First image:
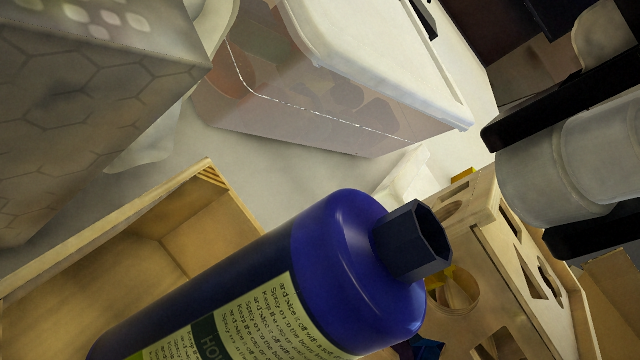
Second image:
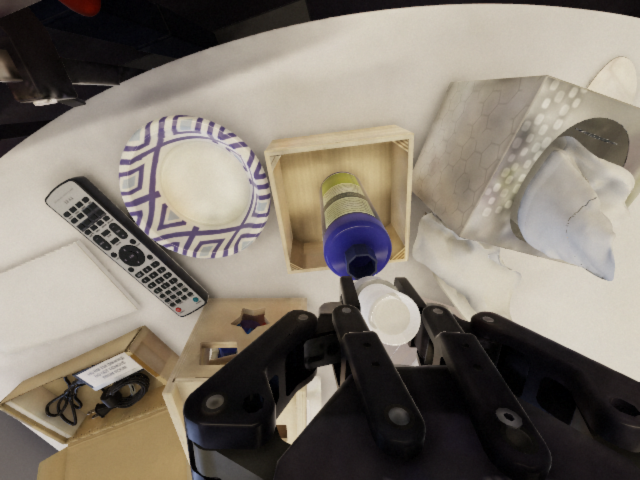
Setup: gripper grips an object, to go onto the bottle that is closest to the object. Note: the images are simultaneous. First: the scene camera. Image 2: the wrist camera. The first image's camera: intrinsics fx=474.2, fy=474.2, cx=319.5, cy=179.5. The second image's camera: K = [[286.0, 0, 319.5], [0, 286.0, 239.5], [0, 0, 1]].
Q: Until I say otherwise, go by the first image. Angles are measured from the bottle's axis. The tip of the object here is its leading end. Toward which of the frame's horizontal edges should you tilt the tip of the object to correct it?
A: Toward the bottom edge
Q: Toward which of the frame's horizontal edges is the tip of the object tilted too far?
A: Toward the top edge
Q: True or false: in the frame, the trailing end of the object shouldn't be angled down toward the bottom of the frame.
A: True
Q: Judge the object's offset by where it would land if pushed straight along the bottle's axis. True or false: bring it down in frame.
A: True
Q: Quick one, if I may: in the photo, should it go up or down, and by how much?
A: Down, 0.9 mm
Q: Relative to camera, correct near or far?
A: Near
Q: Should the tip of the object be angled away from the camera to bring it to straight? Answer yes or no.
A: no
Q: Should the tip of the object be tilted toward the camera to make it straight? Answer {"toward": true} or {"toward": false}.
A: {"toward": true}
